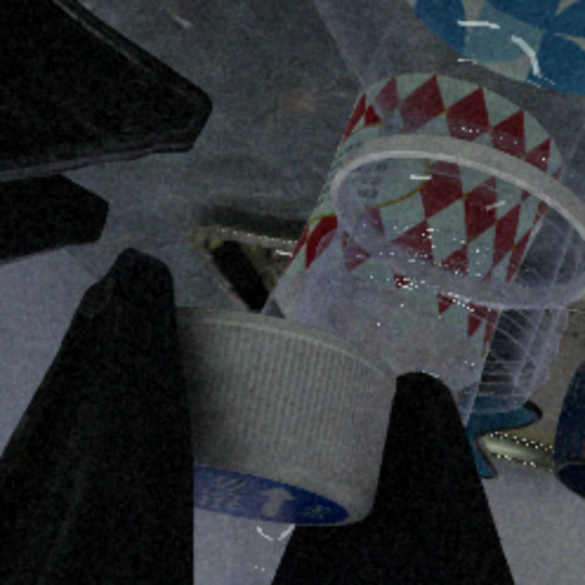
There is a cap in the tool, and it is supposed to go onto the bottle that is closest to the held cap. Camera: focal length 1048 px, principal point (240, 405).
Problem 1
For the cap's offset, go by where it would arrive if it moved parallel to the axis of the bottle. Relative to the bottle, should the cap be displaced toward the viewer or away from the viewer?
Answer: Toward the viewer
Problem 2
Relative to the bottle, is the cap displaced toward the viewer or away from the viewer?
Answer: Away from the viewer
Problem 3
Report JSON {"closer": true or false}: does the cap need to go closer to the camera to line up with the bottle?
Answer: {"closer": true}
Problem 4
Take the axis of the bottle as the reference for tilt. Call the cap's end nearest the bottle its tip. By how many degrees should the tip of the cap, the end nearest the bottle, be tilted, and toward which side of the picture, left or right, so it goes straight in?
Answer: 13° to the right
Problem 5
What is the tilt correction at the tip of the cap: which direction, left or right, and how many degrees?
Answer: Right, 13°
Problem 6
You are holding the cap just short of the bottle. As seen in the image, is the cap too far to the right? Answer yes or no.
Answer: No
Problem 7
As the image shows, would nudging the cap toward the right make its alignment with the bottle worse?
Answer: No
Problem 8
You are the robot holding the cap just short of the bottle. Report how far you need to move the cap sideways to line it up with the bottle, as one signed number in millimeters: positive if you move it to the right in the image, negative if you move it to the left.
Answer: +15 mm
